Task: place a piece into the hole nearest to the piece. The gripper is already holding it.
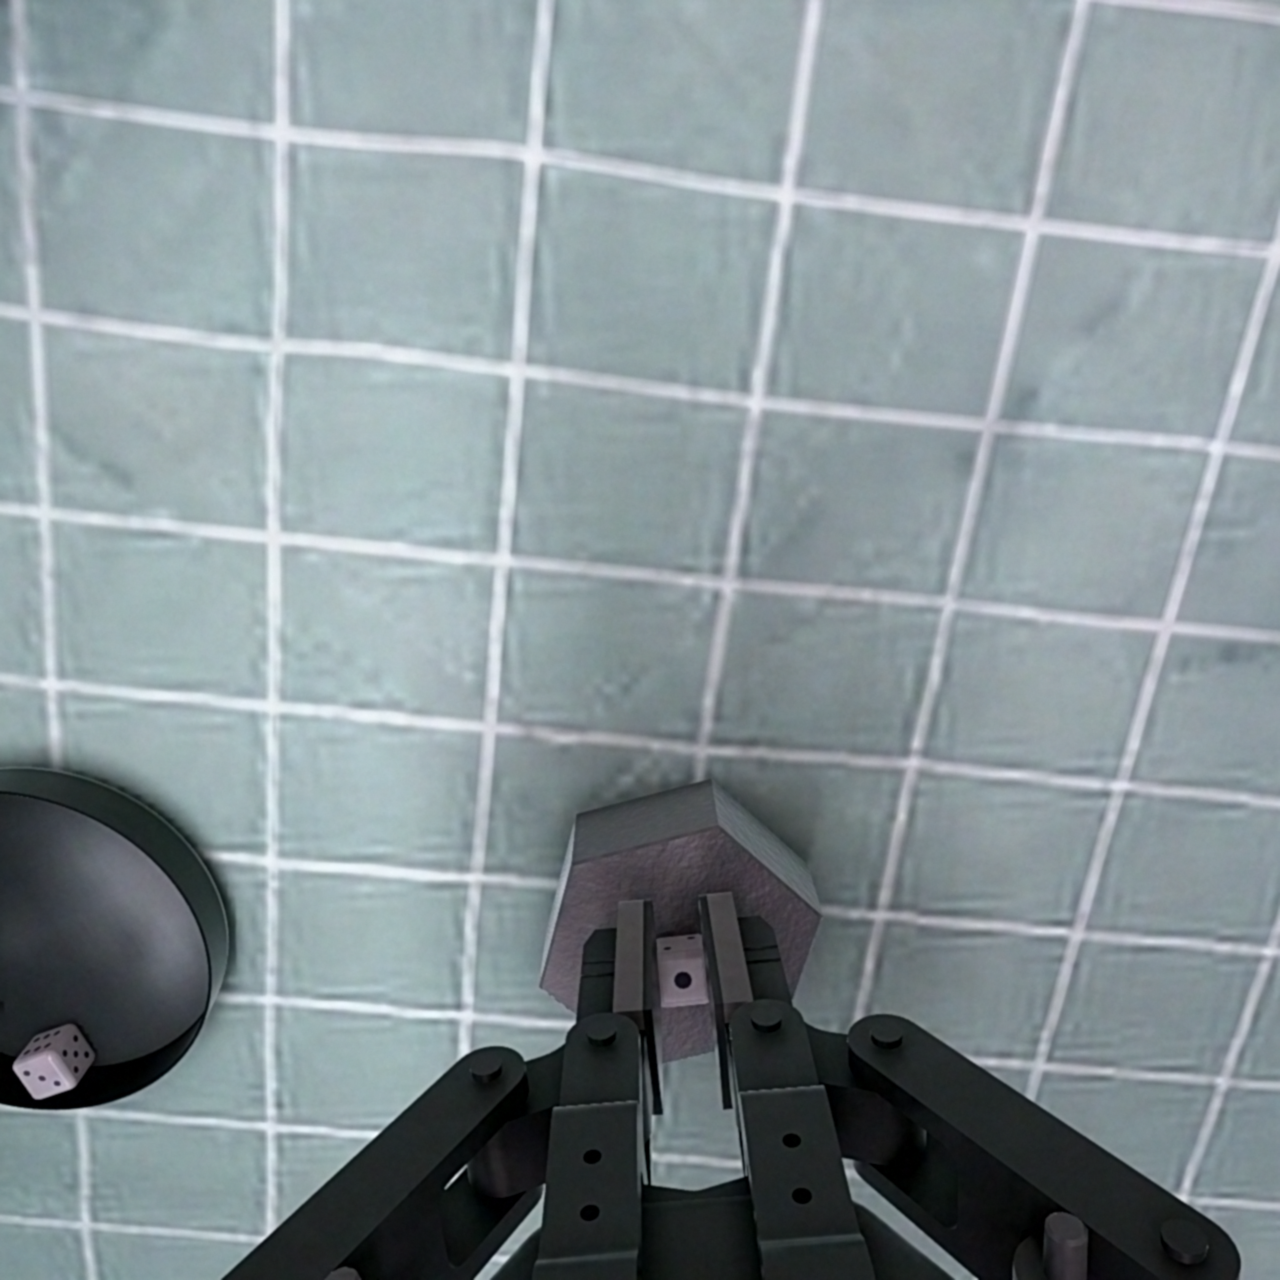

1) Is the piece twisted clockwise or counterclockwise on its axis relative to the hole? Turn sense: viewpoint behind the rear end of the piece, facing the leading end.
Clockwise
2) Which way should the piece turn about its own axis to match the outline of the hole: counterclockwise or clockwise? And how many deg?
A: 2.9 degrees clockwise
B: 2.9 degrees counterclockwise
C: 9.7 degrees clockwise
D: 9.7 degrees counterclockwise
D
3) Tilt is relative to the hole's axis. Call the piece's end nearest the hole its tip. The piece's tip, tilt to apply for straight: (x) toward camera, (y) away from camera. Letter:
x
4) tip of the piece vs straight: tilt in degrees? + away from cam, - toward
+16.2°
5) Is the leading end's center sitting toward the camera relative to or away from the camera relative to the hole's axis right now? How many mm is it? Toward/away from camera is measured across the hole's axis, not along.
0 mm
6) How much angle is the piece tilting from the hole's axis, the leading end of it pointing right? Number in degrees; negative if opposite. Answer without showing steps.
0.1
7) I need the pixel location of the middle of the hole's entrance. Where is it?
x=679, y=953
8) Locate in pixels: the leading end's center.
x=681, y=960
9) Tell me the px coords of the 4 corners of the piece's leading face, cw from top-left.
x=652, y=936, x=705, y=931, x=711, y=983, x=658, y=989
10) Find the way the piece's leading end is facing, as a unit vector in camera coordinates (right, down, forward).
[0.02, -0.05, 1.00]
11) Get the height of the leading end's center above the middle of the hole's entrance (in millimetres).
2
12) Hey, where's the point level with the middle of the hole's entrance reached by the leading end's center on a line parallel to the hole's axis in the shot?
x=681, y=954
